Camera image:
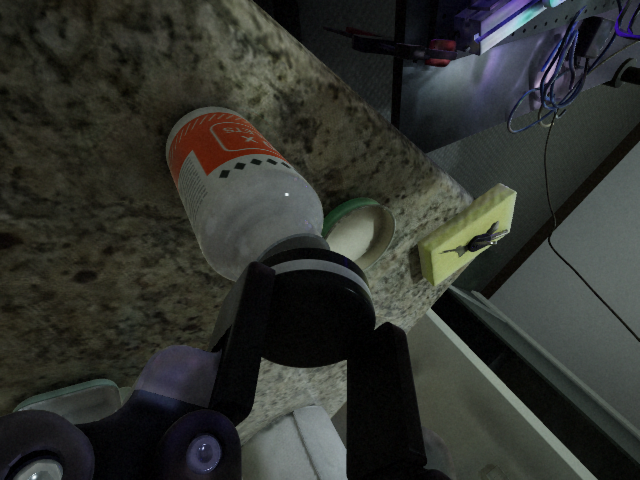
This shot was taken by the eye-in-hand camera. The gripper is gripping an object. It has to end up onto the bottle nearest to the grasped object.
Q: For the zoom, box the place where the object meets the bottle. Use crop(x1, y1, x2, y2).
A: crop(180, 190, 390, 400)
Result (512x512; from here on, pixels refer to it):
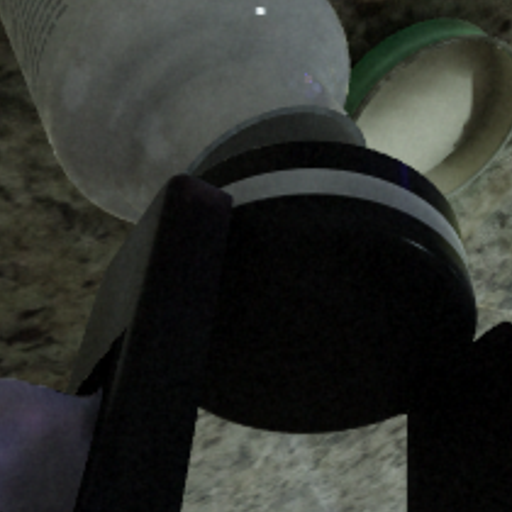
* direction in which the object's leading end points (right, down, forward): [-0.04, -0.60, 0.80]
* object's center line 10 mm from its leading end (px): [311, 316]
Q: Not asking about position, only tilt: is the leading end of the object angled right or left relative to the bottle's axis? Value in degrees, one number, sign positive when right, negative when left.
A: 22.8
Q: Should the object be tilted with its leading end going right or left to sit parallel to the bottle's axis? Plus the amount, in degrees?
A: left, 22.8°
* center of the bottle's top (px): [272, 196]
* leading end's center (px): [310, 257]
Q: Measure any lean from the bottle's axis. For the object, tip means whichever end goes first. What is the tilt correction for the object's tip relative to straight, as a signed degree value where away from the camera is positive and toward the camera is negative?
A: -13.3°
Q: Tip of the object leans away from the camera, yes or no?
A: Yes
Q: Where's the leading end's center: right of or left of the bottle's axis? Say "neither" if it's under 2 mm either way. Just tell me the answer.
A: neither
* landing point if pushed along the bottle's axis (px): [270, 196]
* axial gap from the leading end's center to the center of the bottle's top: 13 mm
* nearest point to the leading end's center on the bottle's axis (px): [312, 256]
